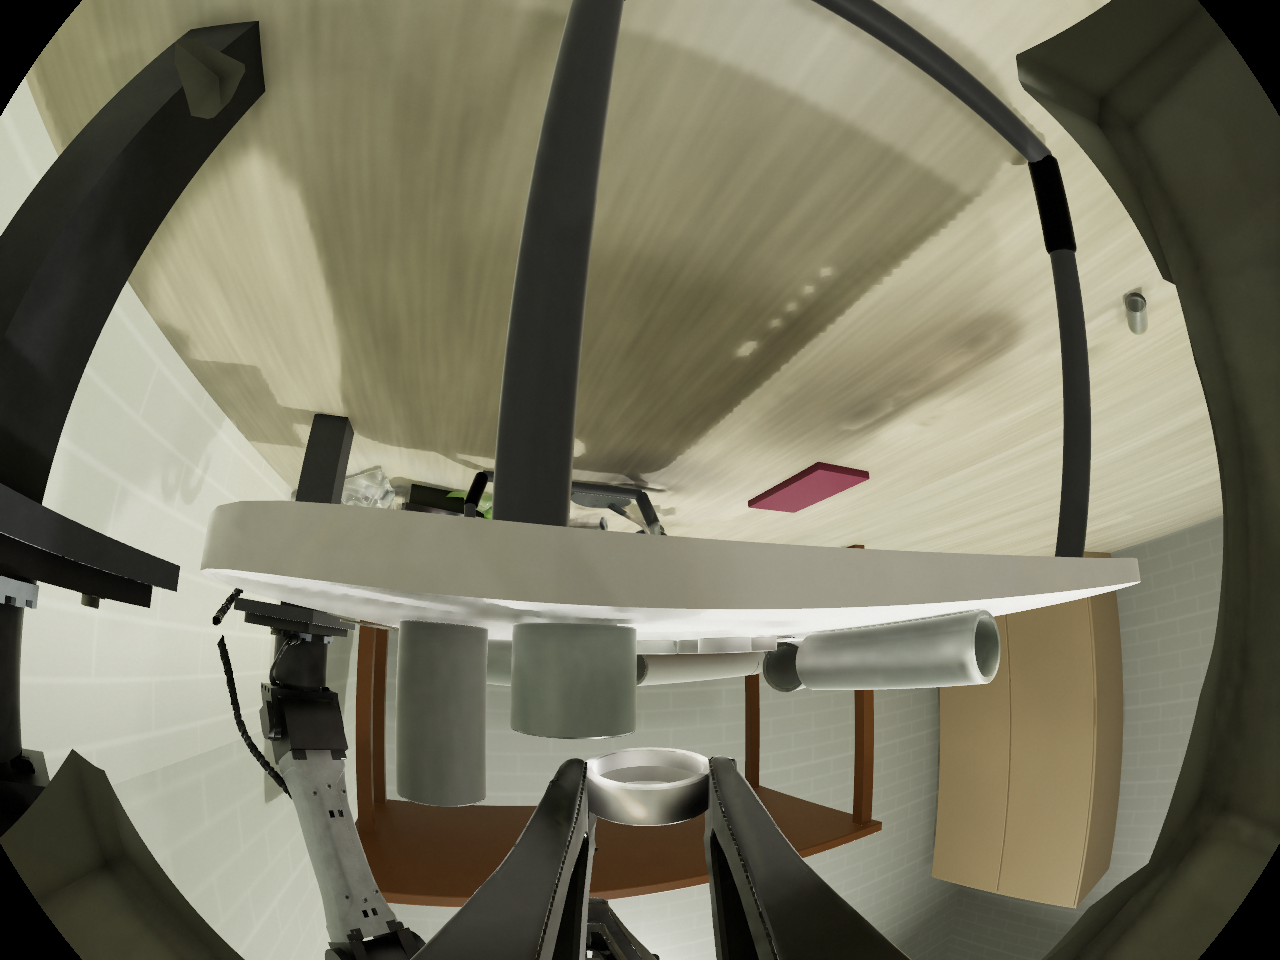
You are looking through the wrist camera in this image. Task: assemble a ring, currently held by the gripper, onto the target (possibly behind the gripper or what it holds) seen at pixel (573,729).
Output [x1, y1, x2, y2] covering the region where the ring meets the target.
[460, 510, 880, 930]
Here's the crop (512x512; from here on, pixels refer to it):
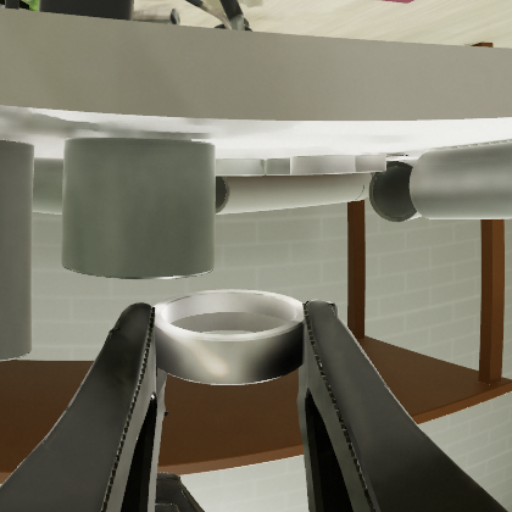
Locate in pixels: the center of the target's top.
(137, 267)
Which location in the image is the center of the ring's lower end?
(229, 311)
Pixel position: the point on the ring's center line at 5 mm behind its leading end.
(229, 338)
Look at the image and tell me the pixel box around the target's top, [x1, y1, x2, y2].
[60, 256, 215, 279]
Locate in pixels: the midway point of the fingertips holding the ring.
(228, 326)
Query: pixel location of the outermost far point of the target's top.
(142, 257)
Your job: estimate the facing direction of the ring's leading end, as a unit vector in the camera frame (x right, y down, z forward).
[-0.01, -0.97, 0.23]
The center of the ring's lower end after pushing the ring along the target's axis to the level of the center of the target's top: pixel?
(229, 272)
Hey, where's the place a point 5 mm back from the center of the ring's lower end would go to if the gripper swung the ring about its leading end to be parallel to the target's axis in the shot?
(228, 339)
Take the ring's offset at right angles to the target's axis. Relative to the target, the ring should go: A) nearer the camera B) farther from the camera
B
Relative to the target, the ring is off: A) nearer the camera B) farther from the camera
A
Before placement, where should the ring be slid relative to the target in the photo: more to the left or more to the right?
It should be slid more to the left.
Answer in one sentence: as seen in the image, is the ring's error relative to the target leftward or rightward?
Its error is rightward.
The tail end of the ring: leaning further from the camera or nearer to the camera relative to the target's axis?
Further
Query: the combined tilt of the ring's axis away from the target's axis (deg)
6.4°
